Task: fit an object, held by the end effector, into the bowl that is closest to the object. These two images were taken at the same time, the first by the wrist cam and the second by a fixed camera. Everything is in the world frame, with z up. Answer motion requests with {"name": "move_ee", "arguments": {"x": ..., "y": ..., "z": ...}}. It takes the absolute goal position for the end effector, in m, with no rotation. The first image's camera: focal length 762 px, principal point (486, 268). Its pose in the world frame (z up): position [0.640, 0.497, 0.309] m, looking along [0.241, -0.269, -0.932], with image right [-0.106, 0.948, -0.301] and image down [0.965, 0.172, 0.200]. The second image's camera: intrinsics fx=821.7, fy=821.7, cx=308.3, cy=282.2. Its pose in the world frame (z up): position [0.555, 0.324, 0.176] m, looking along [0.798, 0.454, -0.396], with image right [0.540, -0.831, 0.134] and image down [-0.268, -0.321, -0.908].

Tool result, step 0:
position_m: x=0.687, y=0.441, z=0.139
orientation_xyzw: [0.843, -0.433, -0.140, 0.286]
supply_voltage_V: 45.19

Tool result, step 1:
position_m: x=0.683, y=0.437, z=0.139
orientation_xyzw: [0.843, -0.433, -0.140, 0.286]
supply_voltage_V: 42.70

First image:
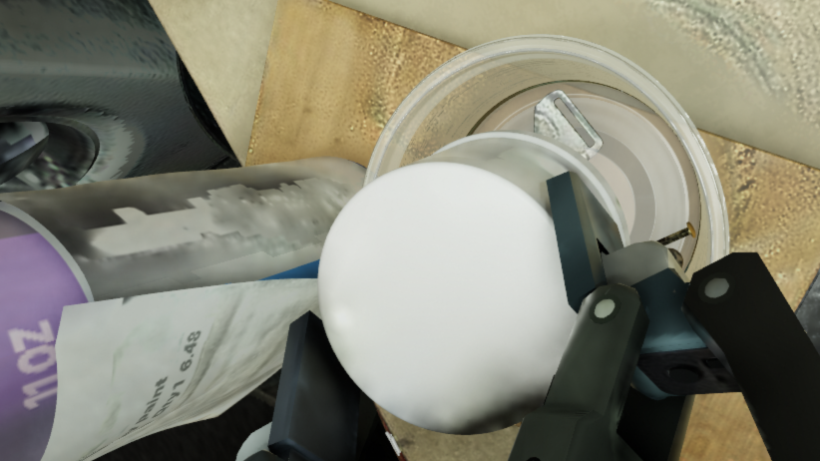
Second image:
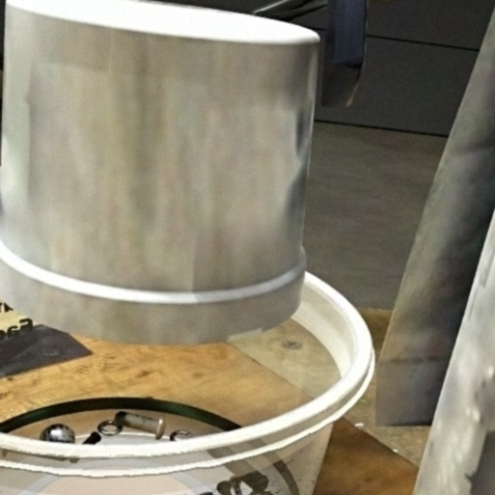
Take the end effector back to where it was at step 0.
{"name": "move_ee", "arguments": {"x": 0.687, "y": 0.441, "z": 0.139}}
